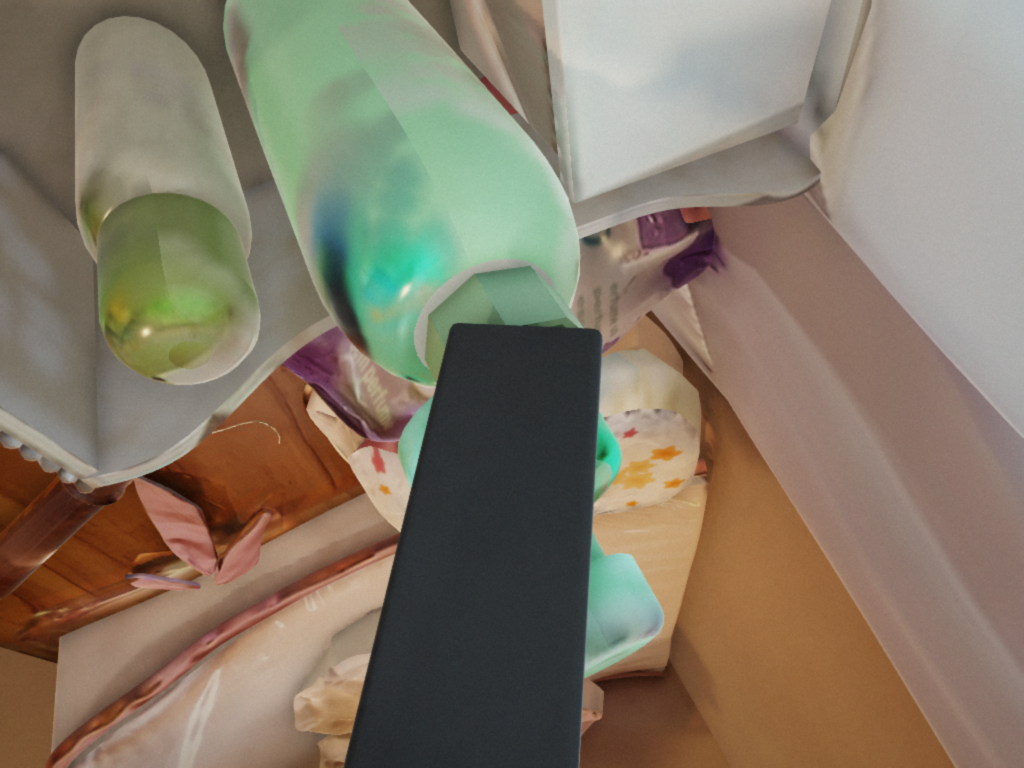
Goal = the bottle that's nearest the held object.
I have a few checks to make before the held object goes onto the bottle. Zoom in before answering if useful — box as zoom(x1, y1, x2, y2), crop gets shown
zoom(260, 120, 850, 710)
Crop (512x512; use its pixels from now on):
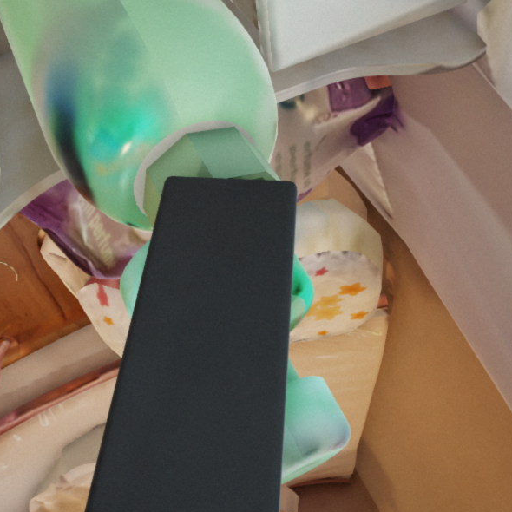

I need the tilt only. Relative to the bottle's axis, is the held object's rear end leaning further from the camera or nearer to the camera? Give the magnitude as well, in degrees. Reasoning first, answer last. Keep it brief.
If it were straight, the held object would be seen about 57° from end-on
It's seen about 61° from end-on
Its rear end leans 61 - 57 = 4° further from the camera, so its leading end points nearer to the camera
So: 4 deg further

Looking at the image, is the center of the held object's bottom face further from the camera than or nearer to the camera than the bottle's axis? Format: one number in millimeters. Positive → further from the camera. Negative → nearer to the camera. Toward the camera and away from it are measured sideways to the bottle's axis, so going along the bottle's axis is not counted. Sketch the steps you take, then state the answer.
Leading end at (199, 261), bottle at (229, 224)
Gap along the axis ≈ 3.8 mm
Pushed straight on, it lands at (192, 247)
Its miss has a component of 1.6 px further from the camera
Scale that way ≈ 2.84 px/mm
Offset = 1.6 / 2.84 = 0.6 mm
So: 0.6
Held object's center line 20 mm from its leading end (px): (243, 348)
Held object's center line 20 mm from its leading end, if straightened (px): (243, 344)
